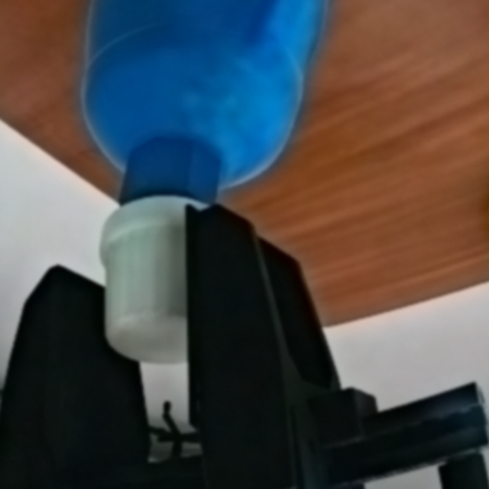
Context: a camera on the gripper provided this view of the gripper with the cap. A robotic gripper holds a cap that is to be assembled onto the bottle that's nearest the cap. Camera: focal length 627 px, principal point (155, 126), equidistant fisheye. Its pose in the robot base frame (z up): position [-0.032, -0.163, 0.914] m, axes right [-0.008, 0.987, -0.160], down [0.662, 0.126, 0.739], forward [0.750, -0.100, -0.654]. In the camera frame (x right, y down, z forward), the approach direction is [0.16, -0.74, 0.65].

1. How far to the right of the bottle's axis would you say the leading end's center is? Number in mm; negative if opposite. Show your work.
Leading end at (166, 235), bottle at (166, 216)
Gap along the axis ≈ 4.3 mm
Pushed straight on, it lands at (169, 217)
Its miss has a component of 3.0 px to the right
Scale that way ≈ 4.97 px/mm
Offset = 3.0 / 4.97 = 0.6 mm
So: 0.6
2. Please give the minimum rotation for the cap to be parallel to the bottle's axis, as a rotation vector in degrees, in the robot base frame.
[7, 5, 0]
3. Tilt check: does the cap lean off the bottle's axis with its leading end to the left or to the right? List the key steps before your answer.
Leading end at (166, 235)
20 mm back along its center line: (164, 324)
If it were straight, that would be at (150, 327)
The difference has a component of 13.3 px to the right
At about 5.57 px/mm, that's 13.3 / 5.57 = 2.4 mm
Its rear end leans asin(2.4 / 20) = 7° that way, so its leading end points to the left
So: left
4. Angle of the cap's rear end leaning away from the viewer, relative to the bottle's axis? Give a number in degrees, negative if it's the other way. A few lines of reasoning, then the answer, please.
If it were straight, the cap would be seen about 59° from end-on
It's seen about 53° from end-on
Its rear end leans 59 - 53 = 6° toward the viewer, so its leading end points away from the viewer
So: -6
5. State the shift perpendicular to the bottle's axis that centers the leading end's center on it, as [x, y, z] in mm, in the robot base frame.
[-0.2, -0.6, 0.0]
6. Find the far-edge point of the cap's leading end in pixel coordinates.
(160, 271)
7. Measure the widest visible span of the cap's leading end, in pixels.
131 px
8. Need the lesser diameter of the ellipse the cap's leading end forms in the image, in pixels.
78 px
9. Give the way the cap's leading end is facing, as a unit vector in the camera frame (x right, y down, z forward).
[0.03, -0.68, 0.73]
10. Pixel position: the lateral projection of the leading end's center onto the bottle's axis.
(163, 234)
